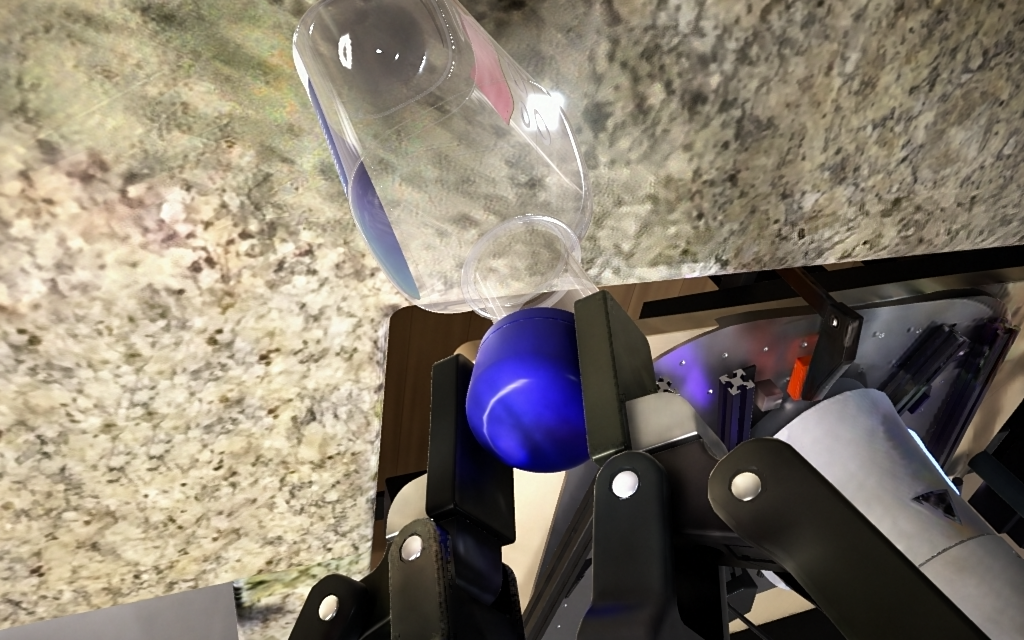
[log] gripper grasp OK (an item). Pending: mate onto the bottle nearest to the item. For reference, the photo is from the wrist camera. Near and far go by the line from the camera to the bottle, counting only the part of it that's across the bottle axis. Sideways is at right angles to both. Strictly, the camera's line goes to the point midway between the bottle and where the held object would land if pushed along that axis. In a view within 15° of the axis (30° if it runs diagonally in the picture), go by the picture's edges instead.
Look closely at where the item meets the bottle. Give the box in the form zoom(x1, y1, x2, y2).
zoom(340, 200, 670, 530)
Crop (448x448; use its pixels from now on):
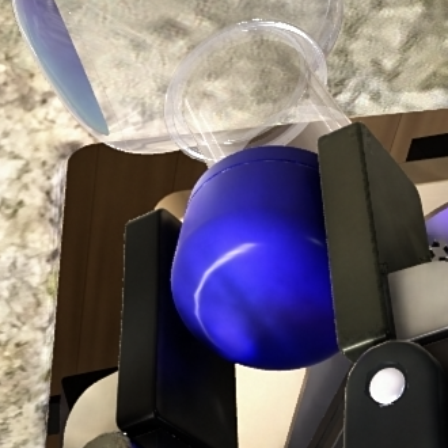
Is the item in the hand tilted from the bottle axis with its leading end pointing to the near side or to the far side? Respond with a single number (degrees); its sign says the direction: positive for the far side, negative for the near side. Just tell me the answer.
19
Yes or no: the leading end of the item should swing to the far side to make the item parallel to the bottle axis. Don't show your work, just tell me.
no
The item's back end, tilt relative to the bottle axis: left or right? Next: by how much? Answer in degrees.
left, 22 deg
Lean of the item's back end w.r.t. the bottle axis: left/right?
left
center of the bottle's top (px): (291, 165)
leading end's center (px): (281, 225)
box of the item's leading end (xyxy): [187, 144, 377, 297]
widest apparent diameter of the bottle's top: 147 px
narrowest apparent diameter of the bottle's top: 101 px
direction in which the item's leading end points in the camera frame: [0.14, -0.55, 0.82]
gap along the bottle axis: 12.8 mm
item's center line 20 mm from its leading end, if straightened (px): (332, 315)
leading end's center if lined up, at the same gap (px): (321, 214)
